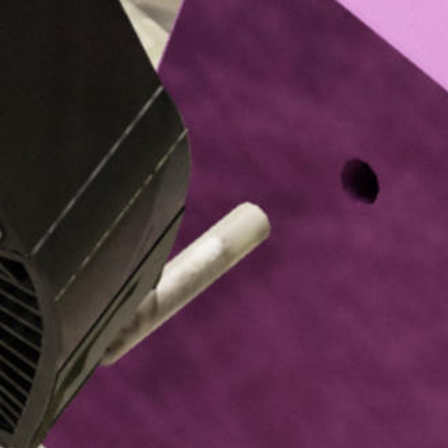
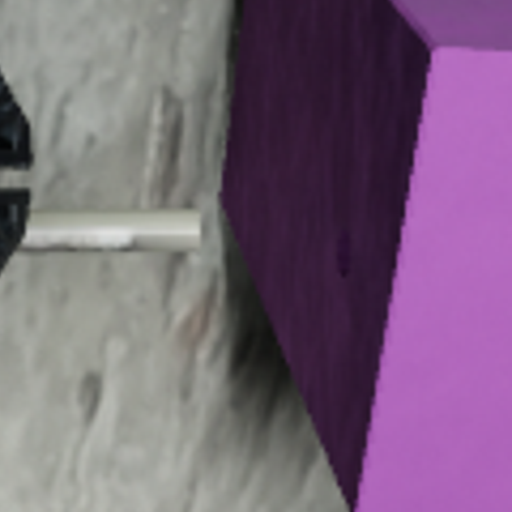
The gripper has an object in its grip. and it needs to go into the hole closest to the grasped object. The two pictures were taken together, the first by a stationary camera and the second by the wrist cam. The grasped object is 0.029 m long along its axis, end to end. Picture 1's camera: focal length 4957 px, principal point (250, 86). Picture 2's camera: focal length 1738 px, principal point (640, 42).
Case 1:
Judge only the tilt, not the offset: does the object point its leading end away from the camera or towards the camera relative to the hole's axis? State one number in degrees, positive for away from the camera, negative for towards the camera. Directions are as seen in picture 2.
-11

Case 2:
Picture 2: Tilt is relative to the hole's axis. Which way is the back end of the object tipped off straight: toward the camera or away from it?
The back end is tipped away from the camera.

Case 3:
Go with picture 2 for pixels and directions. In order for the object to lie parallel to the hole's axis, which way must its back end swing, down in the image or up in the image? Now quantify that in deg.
Up, 1°
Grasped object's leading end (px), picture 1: (254, 220)
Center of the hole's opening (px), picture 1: (359, 182)
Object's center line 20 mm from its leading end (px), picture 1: (146, 307)
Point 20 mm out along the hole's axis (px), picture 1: (250, 234)
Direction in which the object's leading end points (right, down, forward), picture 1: [0.61, -0.47, 0.63]
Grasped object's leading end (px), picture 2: (199, 230)
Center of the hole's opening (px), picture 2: (344, 252)
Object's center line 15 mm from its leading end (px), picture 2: (59, 231)
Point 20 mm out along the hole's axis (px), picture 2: (168, 251)
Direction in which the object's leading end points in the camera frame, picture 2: [0.97, 0.02, 0.24]
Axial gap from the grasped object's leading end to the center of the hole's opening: 16.6 mm
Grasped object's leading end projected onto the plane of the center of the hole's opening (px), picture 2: (344, 231)
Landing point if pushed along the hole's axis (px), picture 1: (344, 177)

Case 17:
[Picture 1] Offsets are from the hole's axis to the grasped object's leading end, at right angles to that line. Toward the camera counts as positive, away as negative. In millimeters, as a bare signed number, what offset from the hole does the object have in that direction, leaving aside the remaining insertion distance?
-2.0

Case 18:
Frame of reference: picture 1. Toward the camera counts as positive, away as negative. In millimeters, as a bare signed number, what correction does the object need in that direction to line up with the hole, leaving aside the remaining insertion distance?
2.0

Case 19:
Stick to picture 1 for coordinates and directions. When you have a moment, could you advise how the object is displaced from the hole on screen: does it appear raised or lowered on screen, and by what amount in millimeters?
Raised, 1.3 mm

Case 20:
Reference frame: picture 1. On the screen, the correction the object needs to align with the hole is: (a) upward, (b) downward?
(b) downward
